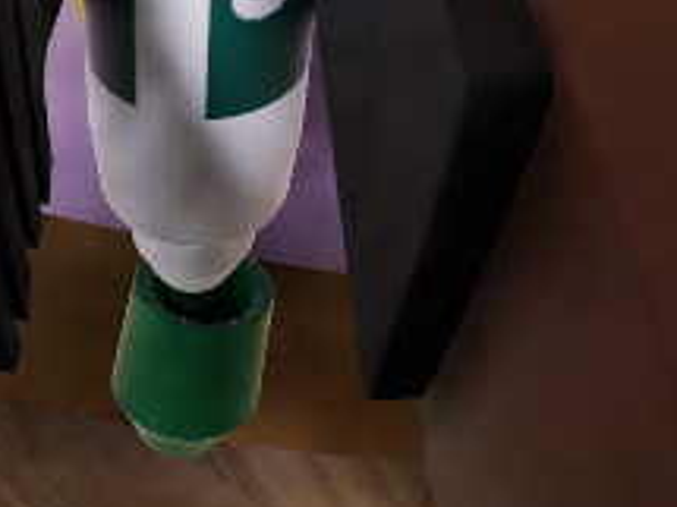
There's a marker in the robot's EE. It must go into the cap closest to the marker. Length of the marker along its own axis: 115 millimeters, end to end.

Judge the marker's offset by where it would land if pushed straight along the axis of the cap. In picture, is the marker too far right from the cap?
No

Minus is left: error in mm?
-1.0 mm

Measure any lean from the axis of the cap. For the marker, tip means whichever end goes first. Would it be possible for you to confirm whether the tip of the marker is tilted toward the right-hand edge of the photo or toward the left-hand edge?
It is tilted toward the right-hand edge.

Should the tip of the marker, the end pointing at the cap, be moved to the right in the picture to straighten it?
No

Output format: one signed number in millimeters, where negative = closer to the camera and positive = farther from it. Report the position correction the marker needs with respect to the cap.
6.2

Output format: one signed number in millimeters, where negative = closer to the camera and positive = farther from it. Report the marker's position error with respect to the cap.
-6.2

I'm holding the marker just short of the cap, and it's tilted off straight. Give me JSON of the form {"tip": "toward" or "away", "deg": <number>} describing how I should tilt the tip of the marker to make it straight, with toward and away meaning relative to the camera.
{"tip": "toward", "deg": 12}
